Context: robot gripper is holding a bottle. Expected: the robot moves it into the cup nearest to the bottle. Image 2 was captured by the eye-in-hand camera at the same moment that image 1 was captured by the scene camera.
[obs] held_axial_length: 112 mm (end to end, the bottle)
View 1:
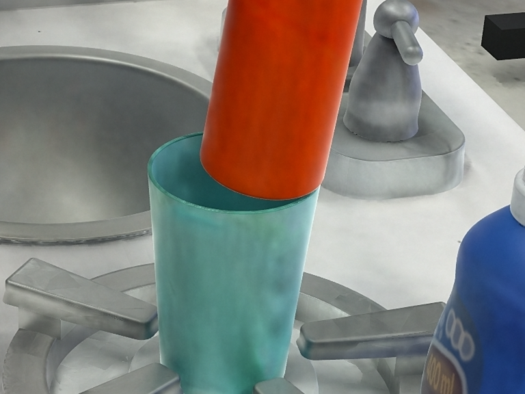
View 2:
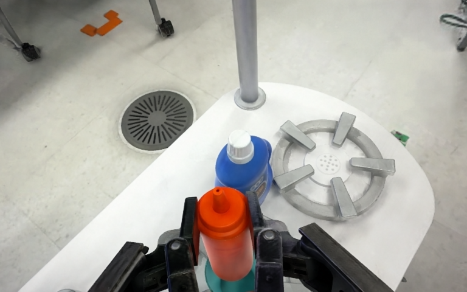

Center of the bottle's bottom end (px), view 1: (261, 166)
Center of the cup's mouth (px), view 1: (234, 169)
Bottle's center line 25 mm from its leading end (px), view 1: (277, 88)
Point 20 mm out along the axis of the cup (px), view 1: (239, 105)
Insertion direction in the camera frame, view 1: [-0.06, 0.87, 0.48]
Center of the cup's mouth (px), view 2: (234, 269)
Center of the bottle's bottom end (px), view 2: (231, 259)
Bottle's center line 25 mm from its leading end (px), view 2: (229, 248)
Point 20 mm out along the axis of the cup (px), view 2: (232, 264)
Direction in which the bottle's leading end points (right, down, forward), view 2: [0.06, 0.62, 0.78]
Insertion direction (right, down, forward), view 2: [0.07, 0.52, 0.85]
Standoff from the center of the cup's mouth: 2.8 mm
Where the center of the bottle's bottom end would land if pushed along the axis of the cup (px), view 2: (232, 260)
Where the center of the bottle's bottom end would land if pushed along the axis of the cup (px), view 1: (260, 175)
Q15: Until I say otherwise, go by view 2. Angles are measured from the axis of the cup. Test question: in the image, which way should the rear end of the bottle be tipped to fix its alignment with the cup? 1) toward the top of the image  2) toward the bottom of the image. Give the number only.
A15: 2
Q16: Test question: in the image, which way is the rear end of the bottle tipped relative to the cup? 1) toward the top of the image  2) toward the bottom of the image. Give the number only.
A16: 1
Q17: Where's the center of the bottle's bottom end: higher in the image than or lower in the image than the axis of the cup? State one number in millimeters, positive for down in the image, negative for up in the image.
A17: -7.5
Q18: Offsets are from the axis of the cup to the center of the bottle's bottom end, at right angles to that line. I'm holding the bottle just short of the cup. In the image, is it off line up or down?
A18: up
